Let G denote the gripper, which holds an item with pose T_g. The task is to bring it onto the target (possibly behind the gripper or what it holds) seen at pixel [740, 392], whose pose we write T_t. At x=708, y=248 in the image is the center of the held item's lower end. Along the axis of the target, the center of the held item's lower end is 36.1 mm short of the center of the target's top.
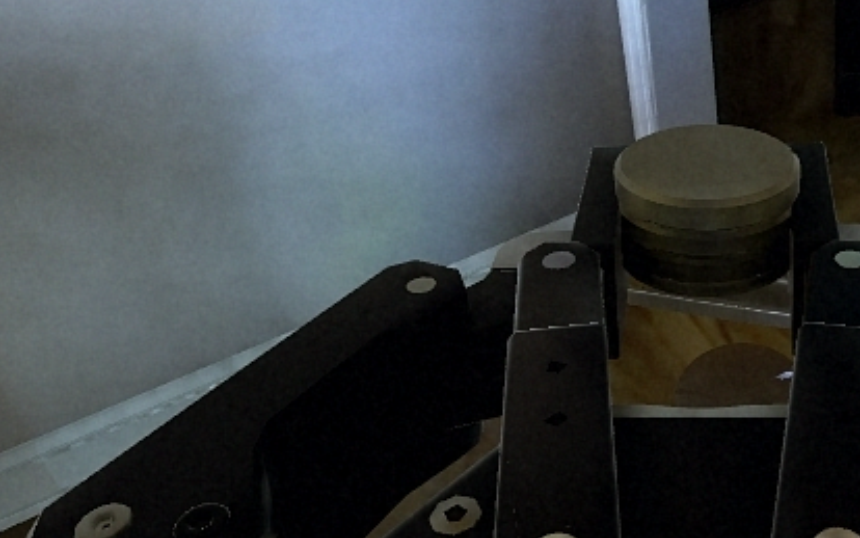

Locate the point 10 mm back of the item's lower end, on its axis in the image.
x=707, y=196

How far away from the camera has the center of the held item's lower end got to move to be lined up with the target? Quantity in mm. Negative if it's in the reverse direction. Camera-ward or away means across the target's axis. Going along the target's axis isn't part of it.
-1

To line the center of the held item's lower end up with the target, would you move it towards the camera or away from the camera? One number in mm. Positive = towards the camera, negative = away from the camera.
1

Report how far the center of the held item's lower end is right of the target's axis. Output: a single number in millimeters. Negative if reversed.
-4

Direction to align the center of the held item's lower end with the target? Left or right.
Right

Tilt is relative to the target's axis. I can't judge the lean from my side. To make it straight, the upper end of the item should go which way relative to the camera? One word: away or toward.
toward

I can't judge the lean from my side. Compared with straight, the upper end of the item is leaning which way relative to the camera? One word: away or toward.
away

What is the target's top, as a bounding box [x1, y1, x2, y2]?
[675, 342, 806, 446]

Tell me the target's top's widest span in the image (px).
131

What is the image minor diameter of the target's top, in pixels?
104

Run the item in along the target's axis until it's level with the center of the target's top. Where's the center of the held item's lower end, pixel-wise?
x=720, y=391
